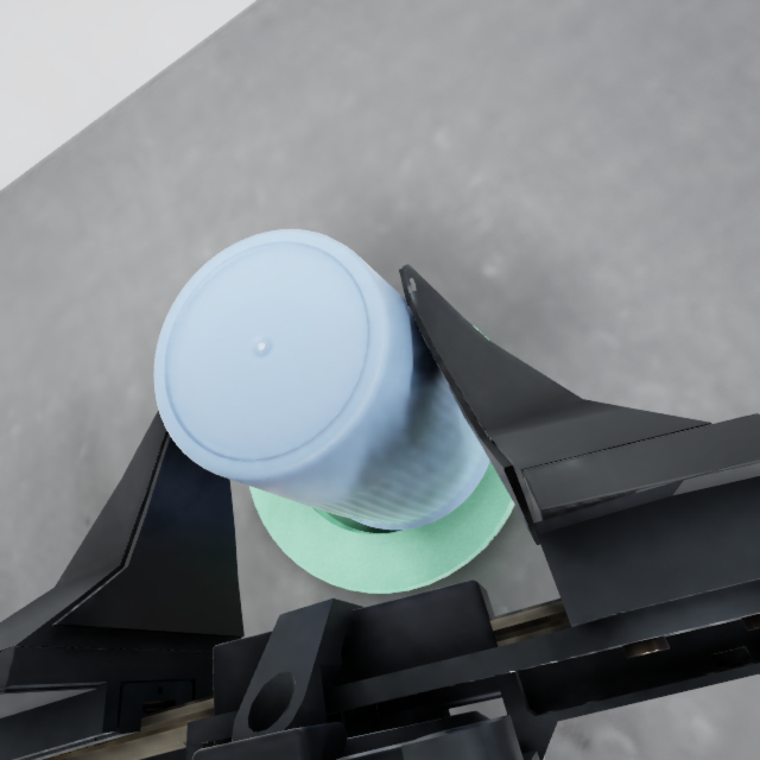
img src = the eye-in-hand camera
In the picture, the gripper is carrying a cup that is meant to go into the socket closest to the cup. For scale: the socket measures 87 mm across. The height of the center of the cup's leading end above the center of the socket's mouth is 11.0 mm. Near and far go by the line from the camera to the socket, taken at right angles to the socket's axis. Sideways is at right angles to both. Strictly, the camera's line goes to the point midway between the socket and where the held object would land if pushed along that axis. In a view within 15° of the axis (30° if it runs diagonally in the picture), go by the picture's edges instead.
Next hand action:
Move the cup 7.4 mm toward the bottom of the picture and 10.8 mm away from the viewer. Then push it straight in.
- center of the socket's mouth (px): [373, 433]
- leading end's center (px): [394, 426]
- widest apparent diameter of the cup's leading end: 199 px
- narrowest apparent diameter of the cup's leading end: 188 px
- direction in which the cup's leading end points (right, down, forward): [0.30, 0.26, 0.92]
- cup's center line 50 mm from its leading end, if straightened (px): [352, 400]
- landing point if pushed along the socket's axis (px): [401, 430]
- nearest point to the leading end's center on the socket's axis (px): [365, 429]
